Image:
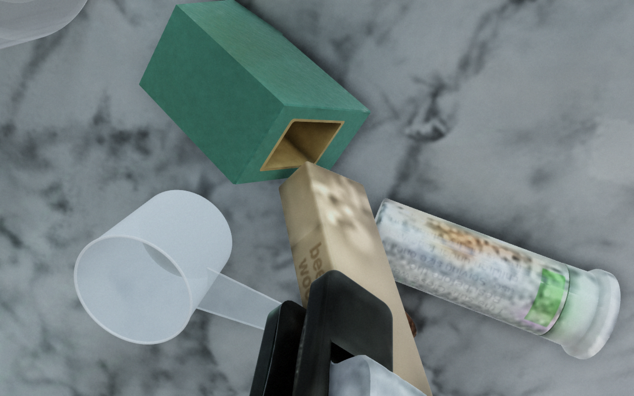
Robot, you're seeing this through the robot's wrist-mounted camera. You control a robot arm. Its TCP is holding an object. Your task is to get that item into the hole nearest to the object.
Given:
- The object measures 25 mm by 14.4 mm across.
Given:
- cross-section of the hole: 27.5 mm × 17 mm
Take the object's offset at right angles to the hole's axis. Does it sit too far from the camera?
Yes.
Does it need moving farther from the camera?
No.
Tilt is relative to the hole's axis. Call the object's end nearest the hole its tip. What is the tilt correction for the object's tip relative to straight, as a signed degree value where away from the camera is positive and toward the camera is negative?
-22.2°
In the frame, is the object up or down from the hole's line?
It's down from the line in the frame.
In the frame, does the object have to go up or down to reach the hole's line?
It has to go up in the frame.
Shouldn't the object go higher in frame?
Yes
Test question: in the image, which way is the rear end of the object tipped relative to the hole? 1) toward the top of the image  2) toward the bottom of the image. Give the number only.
2
